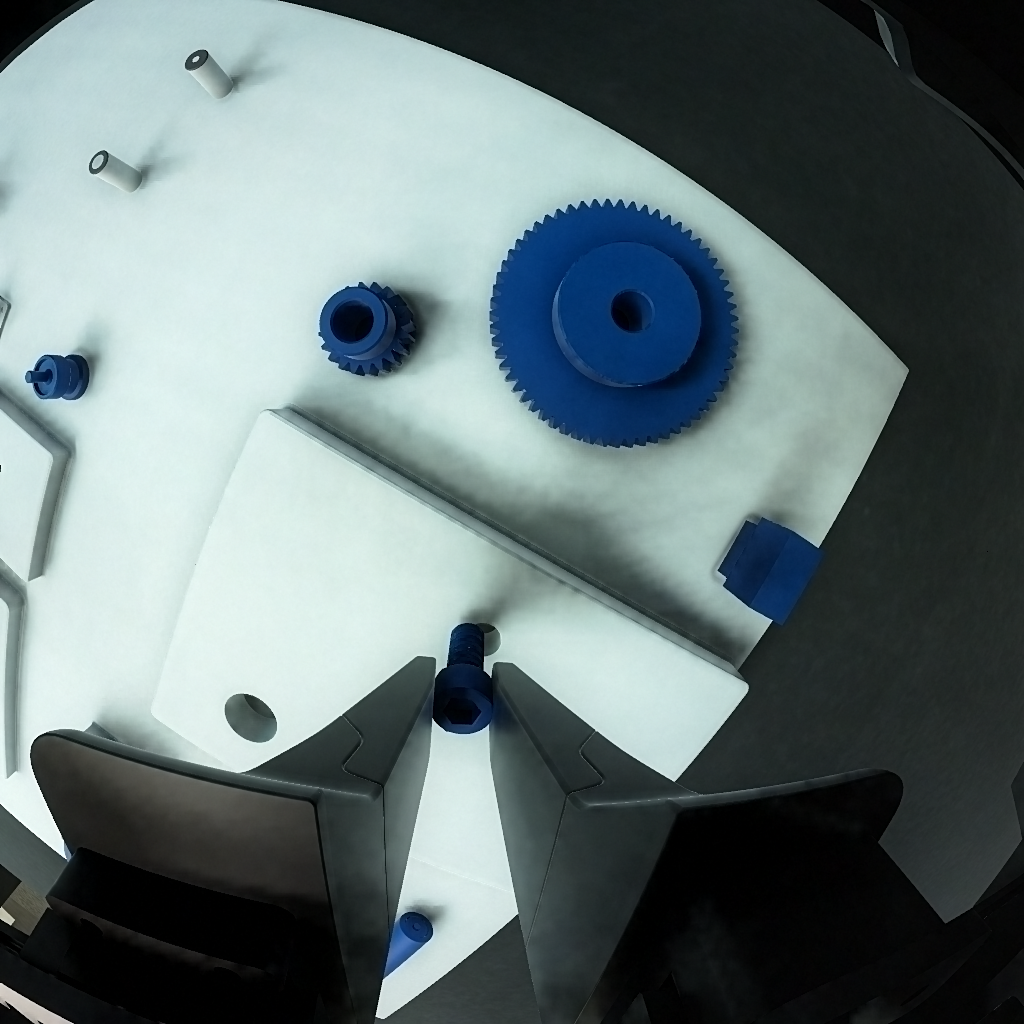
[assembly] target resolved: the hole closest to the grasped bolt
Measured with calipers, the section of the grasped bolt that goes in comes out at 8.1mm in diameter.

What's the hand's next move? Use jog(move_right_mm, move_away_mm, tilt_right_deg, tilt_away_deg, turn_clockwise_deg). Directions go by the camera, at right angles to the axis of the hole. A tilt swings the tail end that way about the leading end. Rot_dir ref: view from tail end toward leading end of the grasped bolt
jog(3.7, 2.3, 0, -8, 0)
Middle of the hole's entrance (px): (482, 640)
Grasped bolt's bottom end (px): (467, 635)
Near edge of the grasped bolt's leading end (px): (468, 621)
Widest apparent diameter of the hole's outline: 36 px
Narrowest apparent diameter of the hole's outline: 32 px
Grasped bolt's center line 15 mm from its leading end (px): (464, 672)
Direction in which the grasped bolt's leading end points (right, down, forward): [-0.03, -0.32, 0.95]
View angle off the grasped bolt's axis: 32 degrees
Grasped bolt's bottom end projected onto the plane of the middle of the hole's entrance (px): (468, 630)
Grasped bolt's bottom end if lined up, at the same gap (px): (482, 645)
